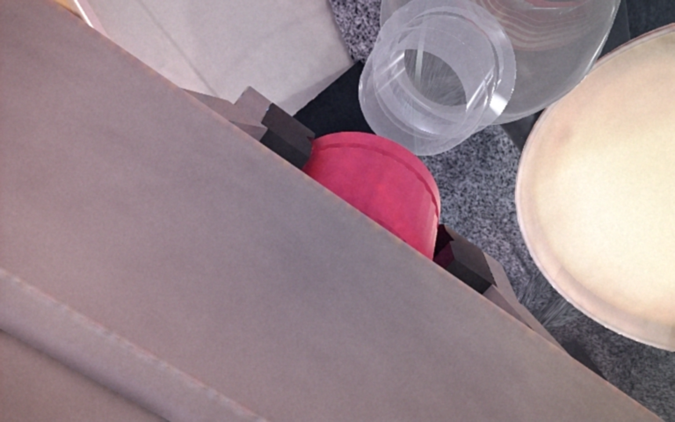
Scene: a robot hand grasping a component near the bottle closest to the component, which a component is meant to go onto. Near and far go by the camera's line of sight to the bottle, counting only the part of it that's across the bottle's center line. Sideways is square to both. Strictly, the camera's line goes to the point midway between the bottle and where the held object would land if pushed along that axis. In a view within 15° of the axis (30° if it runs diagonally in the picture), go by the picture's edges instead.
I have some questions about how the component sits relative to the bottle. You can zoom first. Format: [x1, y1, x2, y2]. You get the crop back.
[180, 0, 590, 410]
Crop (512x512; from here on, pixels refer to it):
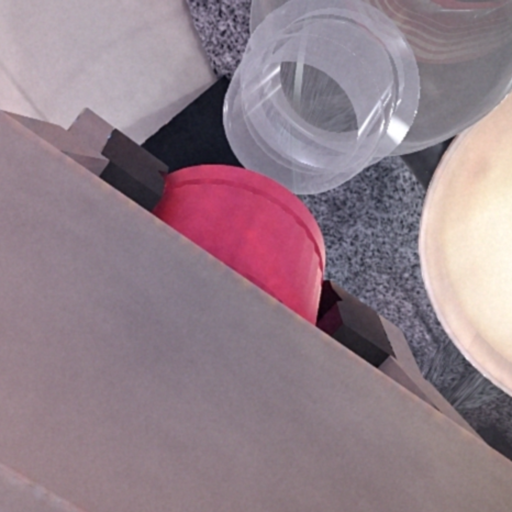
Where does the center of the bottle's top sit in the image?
(293,126)
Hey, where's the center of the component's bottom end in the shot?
(223,252)
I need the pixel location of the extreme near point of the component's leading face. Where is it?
(279,183)
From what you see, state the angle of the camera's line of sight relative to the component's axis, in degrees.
38 degrees
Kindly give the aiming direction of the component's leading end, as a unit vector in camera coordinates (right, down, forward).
[0.20, -0.60, 0.77]
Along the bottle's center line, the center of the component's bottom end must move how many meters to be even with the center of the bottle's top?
0.021 m
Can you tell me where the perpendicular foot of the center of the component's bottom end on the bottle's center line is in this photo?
(244,182)
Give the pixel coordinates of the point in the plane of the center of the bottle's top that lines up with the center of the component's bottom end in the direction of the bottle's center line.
(271,191)
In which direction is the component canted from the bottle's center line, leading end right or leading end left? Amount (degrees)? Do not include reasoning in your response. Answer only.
left, 13 degrees
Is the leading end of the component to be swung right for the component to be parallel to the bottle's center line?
yes
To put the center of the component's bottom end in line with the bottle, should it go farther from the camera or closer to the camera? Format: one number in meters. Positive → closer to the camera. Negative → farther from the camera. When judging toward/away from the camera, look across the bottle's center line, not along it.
0.013
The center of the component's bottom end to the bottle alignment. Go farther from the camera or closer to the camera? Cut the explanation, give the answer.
closer
